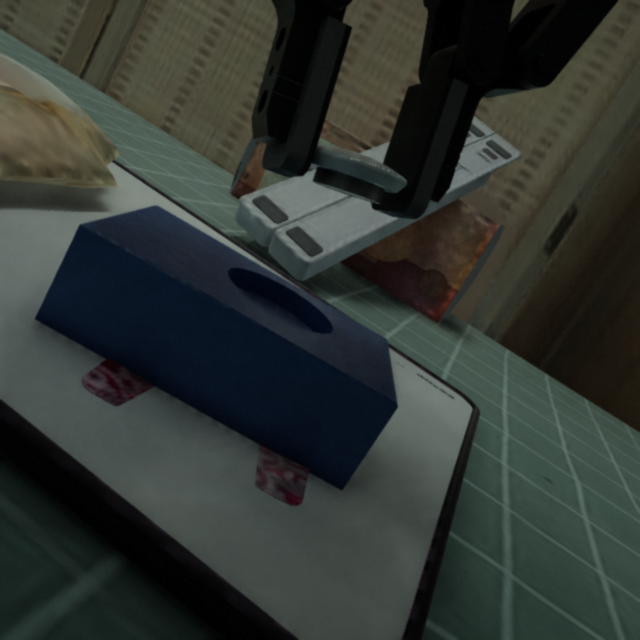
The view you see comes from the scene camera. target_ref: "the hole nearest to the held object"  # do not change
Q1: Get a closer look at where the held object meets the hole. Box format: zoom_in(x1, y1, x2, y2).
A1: zoom_in(170, 130, 430, 390)
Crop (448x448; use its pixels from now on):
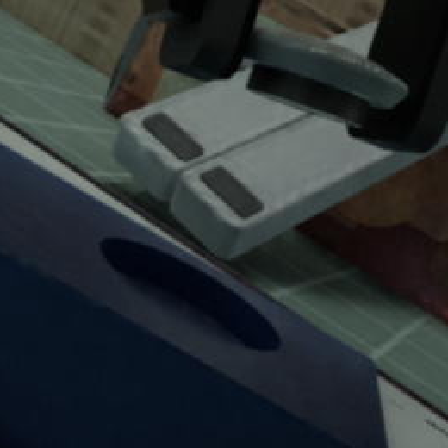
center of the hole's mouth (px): (192, 292)
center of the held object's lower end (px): (303, 108)
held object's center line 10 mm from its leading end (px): (324, 45)
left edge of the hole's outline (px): (102, 240)
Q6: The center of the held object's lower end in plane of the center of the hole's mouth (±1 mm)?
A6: no
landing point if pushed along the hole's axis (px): (194, 294)
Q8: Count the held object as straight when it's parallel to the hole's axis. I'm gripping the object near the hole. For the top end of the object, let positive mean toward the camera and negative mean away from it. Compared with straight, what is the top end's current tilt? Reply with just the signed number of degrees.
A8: -6
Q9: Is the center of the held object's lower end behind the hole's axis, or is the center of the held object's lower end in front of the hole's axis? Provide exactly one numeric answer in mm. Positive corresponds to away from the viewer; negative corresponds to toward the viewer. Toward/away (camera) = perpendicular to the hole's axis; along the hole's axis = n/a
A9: -0.1
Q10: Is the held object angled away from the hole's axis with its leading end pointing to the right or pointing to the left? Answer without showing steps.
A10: right
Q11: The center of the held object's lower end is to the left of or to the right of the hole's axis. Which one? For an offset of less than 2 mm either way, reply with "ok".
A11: ok
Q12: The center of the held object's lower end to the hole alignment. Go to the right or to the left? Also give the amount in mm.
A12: left, 0.5 mm
